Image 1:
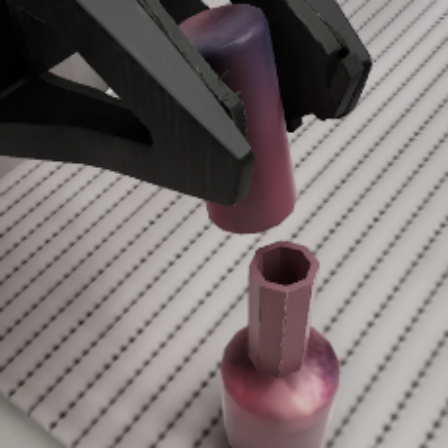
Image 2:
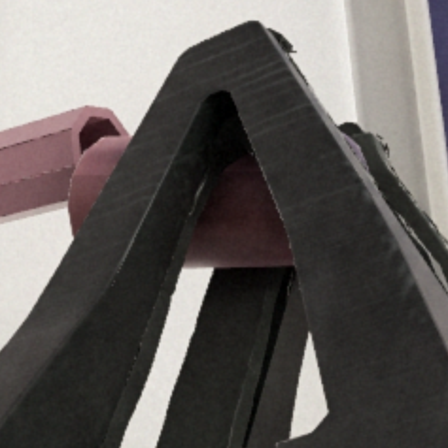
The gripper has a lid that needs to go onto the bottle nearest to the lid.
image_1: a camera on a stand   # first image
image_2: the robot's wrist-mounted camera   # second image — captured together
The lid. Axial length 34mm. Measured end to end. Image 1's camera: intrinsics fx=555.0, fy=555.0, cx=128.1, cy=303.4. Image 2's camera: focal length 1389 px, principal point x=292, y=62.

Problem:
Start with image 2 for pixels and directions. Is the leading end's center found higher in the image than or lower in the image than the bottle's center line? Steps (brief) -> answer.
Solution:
Leading end at x=108, y=202, bottle at x=103, y=149
Gap along the axis ≈ 5.9 mm
Pushed straight on, it lands at x=72, y=211
Its miss has a component of 52.2 px down in the image
Scale that way ≈ 7.83 px/mm
Offset = 52.2 / 7.83 = 6.7 mm
=> Lower
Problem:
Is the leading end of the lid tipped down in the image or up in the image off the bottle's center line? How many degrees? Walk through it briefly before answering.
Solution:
Leading end at x=108, y=202
20 mm back along its center line: x=241, y=199
If it were straight, that would be at x=239, y=170
The difference has a component of 28.6 px down in the image
At about 8.71 px/mm, that's 28.6 / 8.71 = 3.3 mm
Its rear end leans asin(3.3 / 20) = 9° that way, so its leading end points up in the image
=> 9° up
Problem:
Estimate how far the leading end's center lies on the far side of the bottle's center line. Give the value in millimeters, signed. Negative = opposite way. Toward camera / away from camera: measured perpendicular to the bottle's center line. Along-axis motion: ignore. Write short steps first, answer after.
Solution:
Image 2: leading end at x=108, y=202, bottle at x=103, y=149
Image 1: leading end at x=251, y=206, bottle at x=283, y=265
Let g be the gap along the axis, d the offset away from image 2's camera, and s the offset downward in image 2
s ≈ 6.7 mm
In image 2 it looks -1.1 mm out along the axis: 0.77 g + 0.64 d - 0.02 s = -1.1
In image 1 it looks 10.4 mm out along the axis: 0.66 g - 0.75 d + 0.02 s = 10.4
Solving: g = 5.8 mm, d = -8.5 mm
=> -8.5
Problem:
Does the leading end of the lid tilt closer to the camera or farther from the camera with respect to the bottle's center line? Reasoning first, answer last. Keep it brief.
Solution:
Leading end at x=108, y=202
20 mm back along its center line: x=241, y=199
If it were straight, that would be at x=239, y=170
The difference has a component of 2.7 px closer to the camera
At about 4.99 px/mm, that's 2.7 / 4.99 = 0.5 mm
Its rear end leans asin(0.5 / 20) = 1° that way, so its leading end points farther from the camera
=> Farther
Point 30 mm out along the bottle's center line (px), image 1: x=294, y=122
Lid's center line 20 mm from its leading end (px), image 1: x=231, y=111
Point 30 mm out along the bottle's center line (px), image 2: x=292, y=98
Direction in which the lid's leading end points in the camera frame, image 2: [-0.84, 0.07, 0.54]
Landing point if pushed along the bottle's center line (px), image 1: x=251, y=229
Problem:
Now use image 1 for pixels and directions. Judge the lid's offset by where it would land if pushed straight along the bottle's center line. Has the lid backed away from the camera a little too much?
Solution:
Yes
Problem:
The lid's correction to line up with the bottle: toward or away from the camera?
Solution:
Toward
